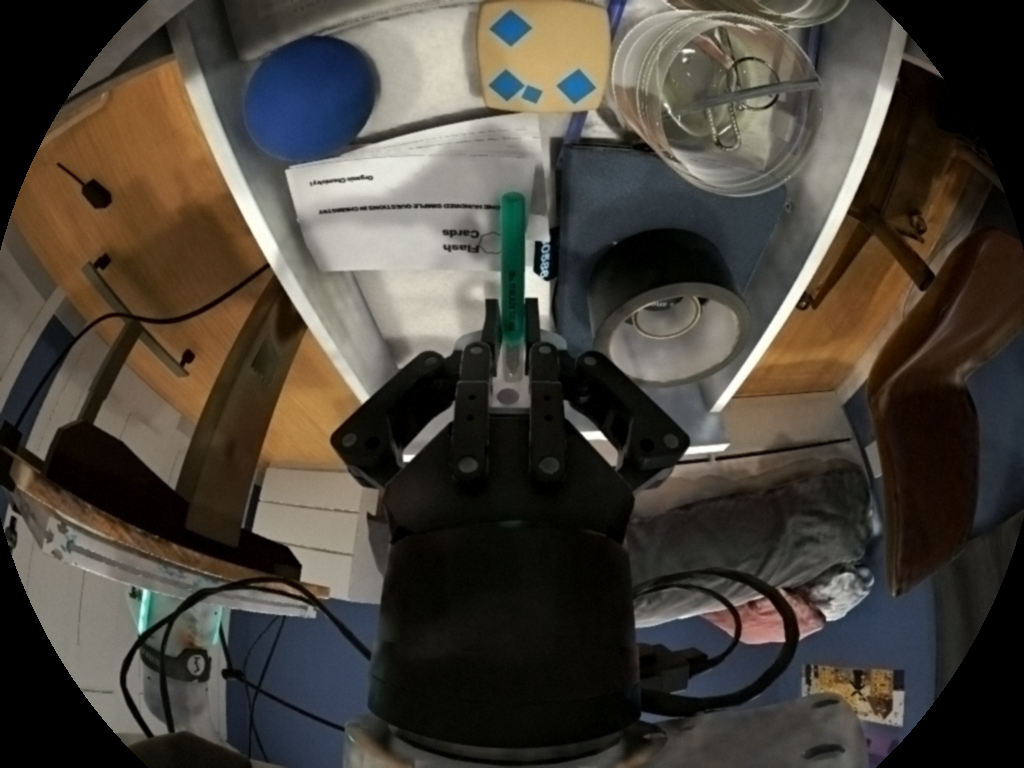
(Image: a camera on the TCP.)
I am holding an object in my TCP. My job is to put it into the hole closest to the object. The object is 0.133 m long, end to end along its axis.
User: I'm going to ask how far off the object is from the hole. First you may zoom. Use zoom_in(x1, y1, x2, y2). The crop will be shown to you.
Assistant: zoom_in(460, 320, 570, 430)
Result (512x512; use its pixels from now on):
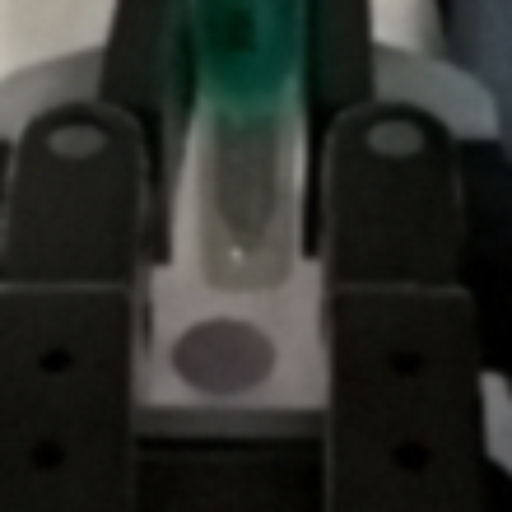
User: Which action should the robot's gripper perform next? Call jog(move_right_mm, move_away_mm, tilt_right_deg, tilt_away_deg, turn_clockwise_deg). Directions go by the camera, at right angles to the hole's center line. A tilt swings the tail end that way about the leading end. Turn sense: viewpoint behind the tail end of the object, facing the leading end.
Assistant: jog(-3.5, -0.1, 0, 1, 0)
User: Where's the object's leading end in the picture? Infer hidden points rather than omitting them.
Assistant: (246, 284)
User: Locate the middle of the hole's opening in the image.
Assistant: (223, 356)
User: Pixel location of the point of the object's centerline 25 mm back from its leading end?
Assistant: (246, 178)
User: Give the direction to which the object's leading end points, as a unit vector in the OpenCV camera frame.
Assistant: [0.00, 0.55, 0.84]
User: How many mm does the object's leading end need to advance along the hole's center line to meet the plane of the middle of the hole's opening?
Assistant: 18.9 mm
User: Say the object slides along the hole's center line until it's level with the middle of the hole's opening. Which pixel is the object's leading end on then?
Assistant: (246, 355)
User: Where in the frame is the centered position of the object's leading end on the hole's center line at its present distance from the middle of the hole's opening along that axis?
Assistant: (222, 285)
